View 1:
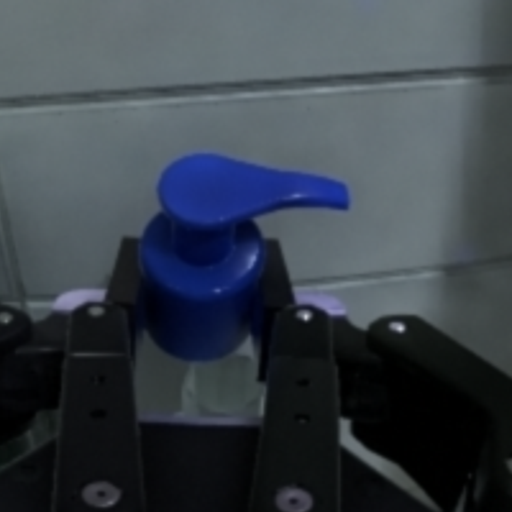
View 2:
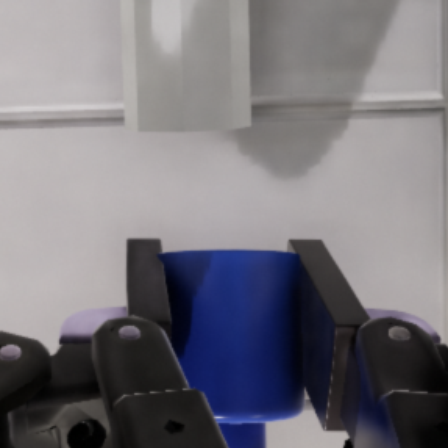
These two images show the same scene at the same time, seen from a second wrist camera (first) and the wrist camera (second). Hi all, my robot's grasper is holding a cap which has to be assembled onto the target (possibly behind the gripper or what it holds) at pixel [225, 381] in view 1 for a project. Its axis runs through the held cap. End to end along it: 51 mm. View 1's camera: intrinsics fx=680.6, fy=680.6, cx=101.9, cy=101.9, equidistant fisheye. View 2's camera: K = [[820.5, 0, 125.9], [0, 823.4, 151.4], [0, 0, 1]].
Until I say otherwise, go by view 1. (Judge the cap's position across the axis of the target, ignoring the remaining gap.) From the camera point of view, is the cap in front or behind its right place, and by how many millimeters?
Behind, 1.8 mm
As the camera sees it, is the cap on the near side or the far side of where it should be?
the far side
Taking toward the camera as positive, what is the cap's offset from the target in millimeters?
-1.8 mm
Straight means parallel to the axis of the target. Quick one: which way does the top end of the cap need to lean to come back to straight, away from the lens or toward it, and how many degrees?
Away from the lens, 16.0°
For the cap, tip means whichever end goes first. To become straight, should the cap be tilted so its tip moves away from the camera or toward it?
It should be tilted so its tip moves toward the camera.
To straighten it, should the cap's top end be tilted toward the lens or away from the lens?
Away from the lens, 16.0 degrees.
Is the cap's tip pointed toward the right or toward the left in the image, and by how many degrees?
Toward the left, 2.4°
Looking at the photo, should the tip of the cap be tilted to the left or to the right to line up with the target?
To the right.
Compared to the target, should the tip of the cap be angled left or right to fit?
Right.
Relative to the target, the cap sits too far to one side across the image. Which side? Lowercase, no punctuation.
left
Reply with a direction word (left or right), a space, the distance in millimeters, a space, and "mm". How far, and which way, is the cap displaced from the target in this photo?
left 7.4 mm
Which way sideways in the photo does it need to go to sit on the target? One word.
right
